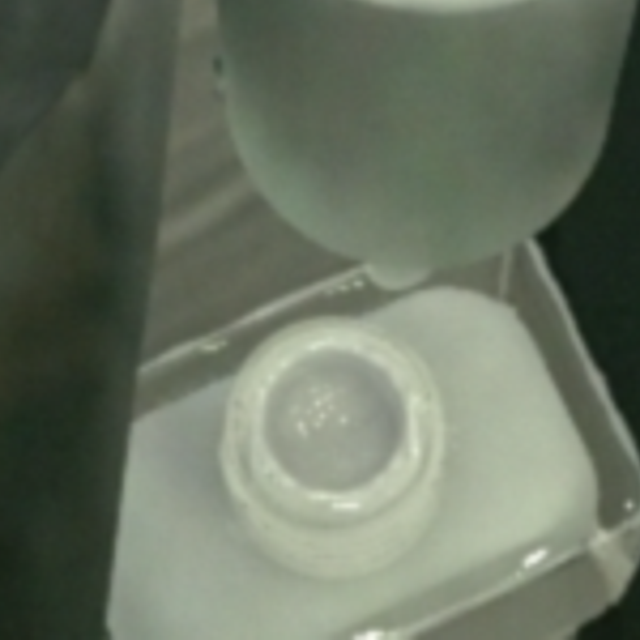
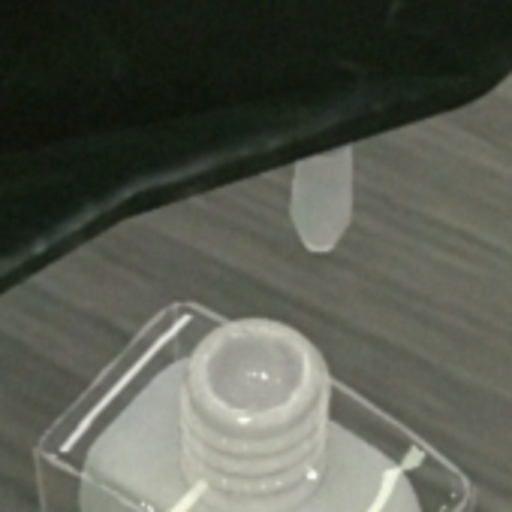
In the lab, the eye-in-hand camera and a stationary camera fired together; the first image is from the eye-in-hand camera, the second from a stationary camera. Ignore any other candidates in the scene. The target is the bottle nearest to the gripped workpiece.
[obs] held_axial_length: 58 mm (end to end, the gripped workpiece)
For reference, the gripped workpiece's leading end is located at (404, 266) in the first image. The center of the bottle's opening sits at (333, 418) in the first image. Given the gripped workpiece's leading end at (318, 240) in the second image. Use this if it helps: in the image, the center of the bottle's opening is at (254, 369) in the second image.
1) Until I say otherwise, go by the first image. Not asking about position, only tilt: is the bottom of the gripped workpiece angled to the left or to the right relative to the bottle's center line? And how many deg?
1° left

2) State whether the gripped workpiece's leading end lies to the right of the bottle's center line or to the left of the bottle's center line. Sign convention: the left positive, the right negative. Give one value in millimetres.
-3.6

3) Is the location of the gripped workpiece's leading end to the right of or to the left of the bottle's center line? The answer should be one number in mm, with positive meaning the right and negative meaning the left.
3.6

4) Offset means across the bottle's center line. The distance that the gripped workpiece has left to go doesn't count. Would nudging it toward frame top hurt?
Yes

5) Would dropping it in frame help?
Yes

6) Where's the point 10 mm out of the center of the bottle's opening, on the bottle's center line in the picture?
(331, 371)

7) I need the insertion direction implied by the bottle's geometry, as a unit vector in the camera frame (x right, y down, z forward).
[-0.03, 0.44, 0.90]

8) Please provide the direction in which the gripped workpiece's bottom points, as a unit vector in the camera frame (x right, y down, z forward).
[-0.04, 0.45, 0.89]

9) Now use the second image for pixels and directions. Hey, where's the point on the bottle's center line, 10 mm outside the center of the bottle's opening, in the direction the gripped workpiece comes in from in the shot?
(256, 291)

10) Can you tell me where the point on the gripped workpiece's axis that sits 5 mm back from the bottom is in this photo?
(321, 196)

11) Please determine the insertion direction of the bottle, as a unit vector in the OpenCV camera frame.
[0.05, 0.56, 0.83]

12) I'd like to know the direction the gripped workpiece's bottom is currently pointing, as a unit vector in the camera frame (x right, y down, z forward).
[0.04, 0.55, 0.84]

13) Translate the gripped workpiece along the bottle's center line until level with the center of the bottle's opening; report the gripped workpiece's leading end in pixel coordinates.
(311, 387)

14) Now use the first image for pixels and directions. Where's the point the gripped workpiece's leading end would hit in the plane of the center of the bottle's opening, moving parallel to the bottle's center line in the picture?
(402, 360)
